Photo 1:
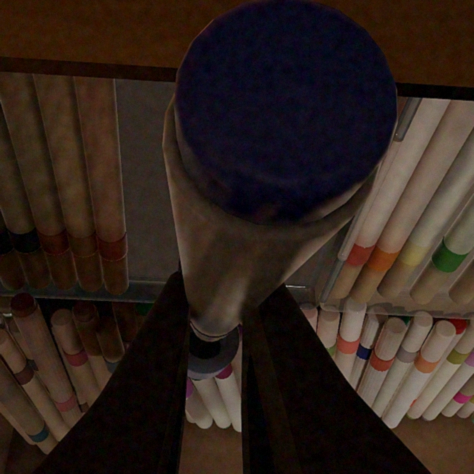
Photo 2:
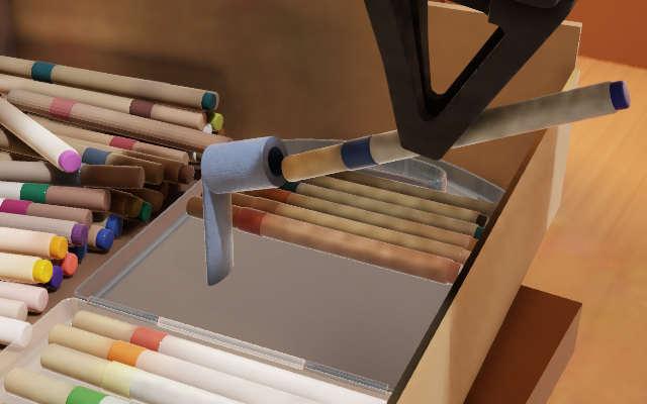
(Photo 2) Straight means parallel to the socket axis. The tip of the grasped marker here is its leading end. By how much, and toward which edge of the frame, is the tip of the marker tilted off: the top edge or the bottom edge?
4.9° toward the bottom edge

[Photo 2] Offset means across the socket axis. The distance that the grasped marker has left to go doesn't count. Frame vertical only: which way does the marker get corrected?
Toward the top
